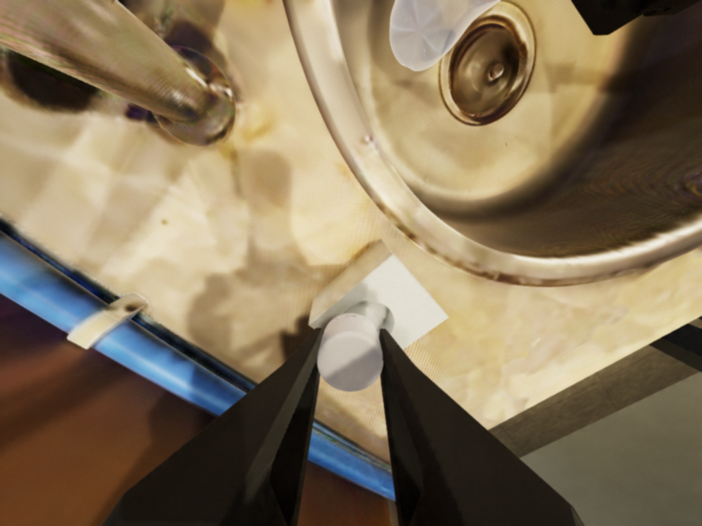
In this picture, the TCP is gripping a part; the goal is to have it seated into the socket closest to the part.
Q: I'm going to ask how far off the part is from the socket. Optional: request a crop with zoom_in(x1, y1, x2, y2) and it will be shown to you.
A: zoom_in(280, 270, 430, 420)
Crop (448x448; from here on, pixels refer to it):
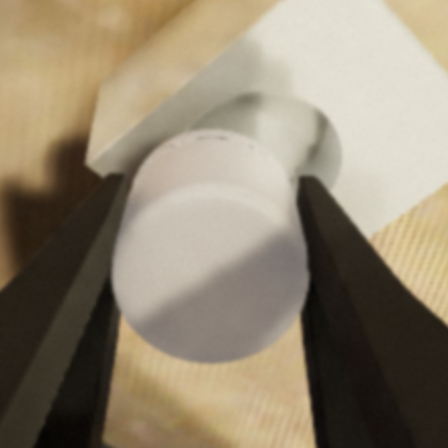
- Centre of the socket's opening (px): [257, 164]
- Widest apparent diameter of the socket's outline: 170 px
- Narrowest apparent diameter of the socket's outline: 138 px
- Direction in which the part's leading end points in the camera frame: [0.01, -0.17, 0.99]
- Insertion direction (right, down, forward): [-0.07, -0.37, 0.93]
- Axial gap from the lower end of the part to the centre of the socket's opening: 0.0119 m
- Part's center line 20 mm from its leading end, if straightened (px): [219, 295]
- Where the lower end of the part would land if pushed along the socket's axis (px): [207, 164]
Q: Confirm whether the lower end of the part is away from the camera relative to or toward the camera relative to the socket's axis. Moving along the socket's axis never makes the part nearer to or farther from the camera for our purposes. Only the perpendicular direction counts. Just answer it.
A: Toward
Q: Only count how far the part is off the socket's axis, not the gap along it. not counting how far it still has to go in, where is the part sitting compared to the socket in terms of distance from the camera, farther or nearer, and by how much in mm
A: nearer, 2.1 mm
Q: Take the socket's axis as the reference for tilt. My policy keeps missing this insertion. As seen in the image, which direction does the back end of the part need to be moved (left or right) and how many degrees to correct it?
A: Right, 2.4 degrees
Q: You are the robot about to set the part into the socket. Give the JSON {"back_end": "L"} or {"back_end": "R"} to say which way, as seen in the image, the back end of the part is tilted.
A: {"back_end": "L"}
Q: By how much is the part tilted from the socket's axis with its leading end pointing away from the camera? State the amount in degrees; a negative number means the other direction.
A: 12.2
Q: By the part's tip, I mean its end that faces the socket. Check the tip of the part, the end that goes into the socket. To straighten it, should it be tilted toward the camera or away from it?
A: Toward the camera
